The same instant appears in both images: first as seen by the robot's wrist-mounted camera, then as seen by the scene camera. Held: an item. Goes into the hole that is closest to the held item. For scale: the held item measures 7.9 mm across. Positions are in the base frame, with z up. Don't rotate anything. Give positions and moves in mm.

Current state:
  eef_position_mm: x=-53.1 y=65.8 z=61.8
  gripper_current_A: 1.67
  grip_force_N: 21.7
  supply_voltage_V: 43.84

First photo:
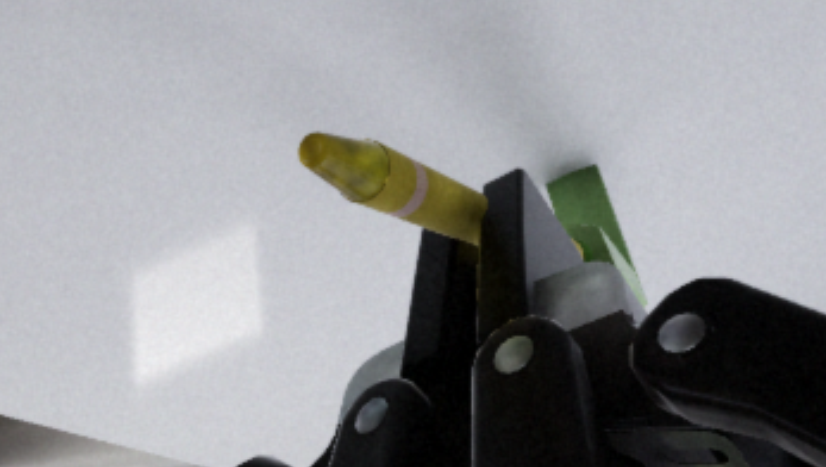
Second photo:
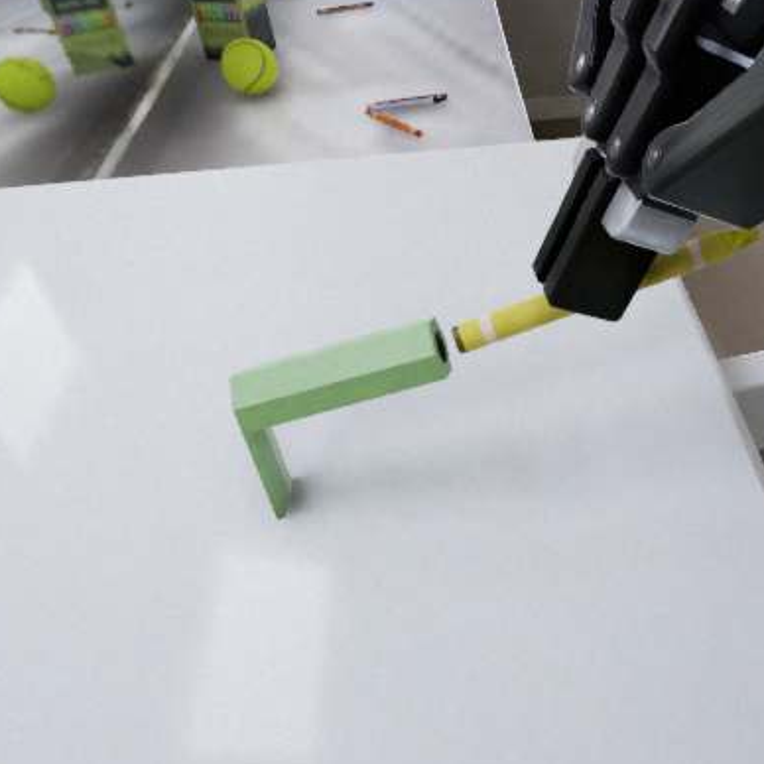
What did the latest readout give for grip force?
21.7 N

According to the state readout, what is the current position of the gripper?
x=-53.1 y=65.8 z=61.8

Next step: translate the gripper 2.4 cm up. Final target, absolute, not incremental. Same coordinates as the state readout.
x=-53.1 y=65.8 z=85.8
